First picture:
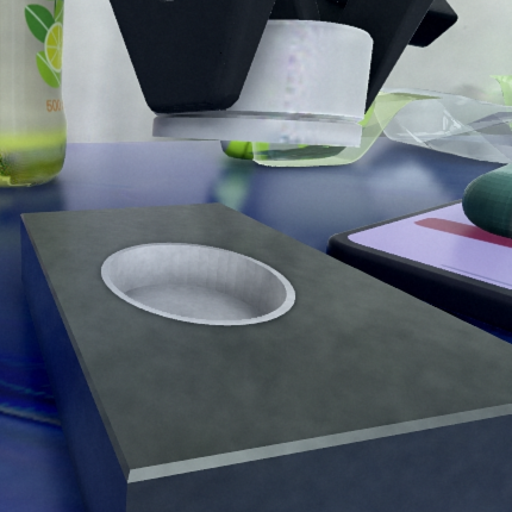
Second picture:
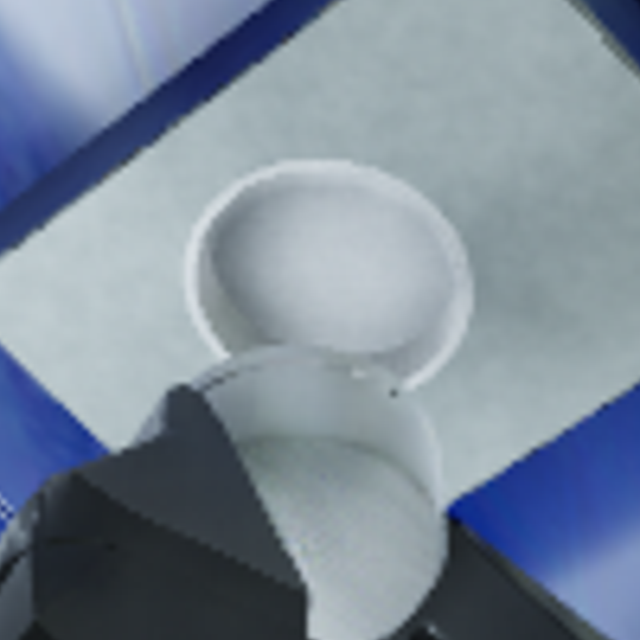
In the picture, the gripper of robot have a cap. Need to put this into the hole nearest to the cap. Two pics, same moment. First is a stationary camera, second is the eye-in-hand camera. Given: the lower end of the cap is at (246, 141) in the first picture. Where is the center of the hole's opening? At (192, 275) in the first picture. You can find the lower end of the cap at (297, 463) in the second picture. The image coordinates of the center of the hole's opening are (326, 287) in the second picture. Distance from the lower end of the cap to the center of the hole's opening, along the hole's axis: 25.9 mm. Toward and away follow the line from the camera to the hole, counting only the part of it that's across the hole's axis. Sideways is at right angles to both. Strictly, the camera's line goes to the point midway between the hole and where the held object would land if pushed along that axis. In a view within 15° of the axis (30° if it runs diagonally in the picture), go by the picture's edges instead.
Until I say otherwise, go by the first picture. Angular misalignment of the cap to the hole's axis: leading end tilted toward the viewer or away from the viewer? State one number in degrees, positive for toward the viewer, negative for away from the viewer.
7

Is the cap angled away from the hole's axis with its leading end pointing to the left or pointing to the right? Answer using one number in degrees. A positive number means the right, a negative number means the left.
0

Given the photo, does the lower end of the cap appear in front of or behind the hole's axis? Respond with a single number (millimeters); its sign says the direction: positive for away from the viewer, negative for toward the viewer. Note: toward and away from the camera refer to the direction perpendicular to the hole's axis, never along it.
-1.3
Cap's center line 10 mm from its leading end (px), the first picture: (253, 79)
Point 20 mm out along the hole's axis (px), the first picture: (201, 171)
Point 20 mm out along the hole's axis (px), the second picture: (305, 381)
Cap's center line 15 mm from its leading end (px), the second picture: (296, 547)
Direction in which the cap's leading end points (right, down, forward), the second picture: [-0.03, -0.32, 0.95]
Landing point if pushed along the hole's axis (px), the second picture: (324, 337)
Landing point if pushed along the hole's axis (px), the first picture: (231, 284)
